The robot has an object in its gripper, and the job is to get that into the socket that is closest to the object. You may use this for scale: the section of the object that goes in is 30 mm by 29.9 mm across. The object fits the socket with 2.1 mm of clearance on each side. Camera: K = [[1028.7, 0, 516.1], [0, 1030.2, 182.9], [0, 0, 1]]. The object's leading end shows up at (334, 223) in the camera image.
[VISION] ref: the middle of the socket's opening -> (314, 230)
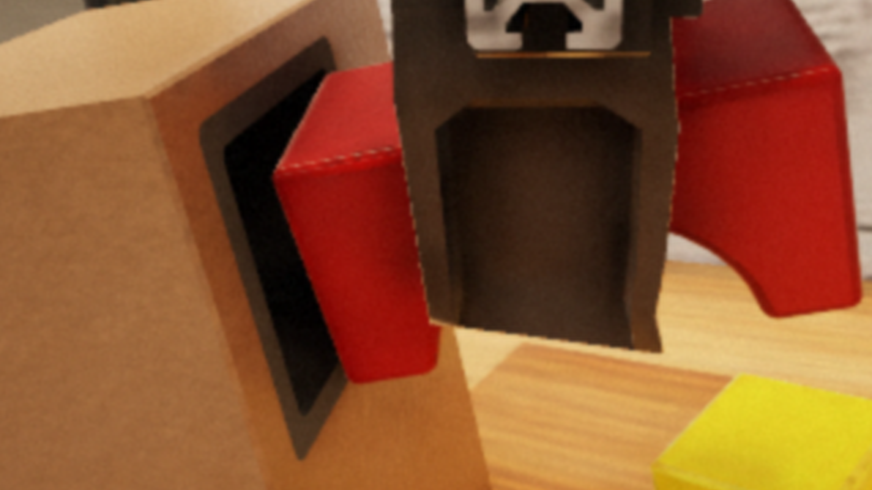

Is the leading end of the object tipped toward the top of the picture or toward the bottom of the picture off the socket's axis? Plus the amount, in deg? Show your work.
Leading end at (334, 223)
50 mm back along its center line: (730, 149)
If it were straight, that would be at (736, 176)
The difference has a component of 28.1 px toward the top of the picture
At about 8.5 px/mm, that's 28.1 / 8.5 = 3.3 mm
Its tail end leans asin(3.3 / 50) = 4° that way, so its leading end points toward the bottom of the picture
So: Down, 4°
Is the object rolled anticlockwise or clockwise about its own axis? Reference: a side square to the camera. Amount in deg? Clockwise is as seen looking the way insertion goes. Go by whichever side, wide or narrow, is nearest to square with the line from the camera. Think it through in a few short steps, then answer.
Across its leading end, its midline runs from (296, 117) to (368, 319)
Square to the camera, that would run from (312, 107) to (355, 340)
So it's rolled about 27° anticlockwise
So: Anticlockwise, 27°
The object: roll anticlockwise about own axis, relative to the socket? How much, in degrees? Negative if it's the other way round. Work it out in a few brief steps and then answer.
Across its leading end, its midline runs from (296, 117) to (368, 319)
Matched to the socket, that would run from (300, 112) to (365, 327)
So it's rolled about 7° anticlockwise
So: 7
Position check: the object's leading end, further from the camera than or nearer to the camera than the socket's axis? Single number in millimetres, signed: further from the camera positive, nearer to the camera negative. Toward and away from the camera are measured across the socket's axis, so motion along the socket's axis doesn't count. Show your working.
Leading end at (334, 223), socket at (314, 230)
Gap along the axis ≈ 2.7 mm
Pushed straight in, it lands at (314, 226)
Its miss has a component of 0.3 px further from the camera
Scale that way ≈ 3.21 px/mm
Offset = 0.3 / 3.21 = 0.1 mm
So: 0.1
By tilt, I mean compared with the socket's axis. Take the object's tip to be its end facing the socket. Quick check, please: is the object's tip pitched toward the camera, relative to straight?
Yes
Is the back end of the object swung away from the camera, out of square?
Yes
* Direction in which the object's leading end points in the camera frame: [-0.97, 0.18, 0.13]
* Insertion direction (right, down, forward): [-0.97, 0.12, 0.21]
